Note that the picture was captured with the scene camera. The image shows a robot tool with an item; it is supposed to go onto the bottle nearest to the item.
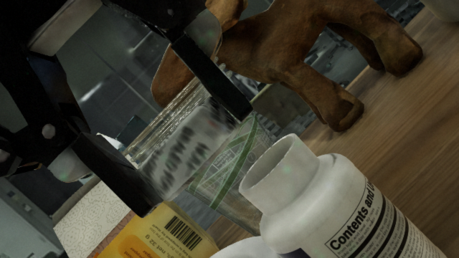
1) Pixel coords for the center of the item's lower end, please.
(205, 165)

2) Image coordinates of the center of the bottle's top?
(266, 162)

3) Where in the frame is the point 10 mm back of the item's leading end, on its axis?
(185, 145)

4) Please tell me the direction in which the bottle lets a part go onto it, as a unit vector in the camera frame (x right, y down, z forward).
[0.71, 0.69, 0.13]

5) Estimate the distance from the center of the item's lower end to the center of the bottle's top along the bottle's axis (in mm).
17

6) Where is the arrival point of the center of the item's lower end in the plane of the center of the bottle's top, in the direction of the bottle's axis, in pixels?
(239, 196)

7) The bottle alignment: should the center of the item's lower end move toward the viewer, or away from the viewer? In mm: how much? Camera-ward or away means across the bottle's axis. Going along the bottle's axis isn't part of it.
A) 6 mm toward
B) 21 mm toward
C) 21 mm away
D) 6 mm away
D

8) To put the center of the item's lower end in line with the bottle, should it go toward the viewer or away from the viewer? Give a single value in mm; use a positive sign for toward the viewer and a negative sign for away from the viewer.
-6

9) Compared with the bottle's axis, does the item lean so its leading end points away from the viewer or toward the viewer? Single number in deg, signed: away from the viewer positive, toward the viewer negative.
-5.3

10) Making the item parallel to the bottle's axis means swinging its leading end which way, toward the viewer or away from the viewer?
Away

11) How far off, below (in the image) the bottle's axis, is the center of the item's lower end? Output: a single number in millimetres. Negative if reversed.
+17

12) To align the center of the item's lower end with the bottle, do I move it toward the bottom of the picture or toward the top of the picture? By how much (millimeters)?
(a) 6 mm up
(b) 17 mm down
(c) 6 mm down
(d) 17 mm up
d

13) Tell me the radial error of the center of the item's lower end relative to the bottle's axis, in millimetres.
18
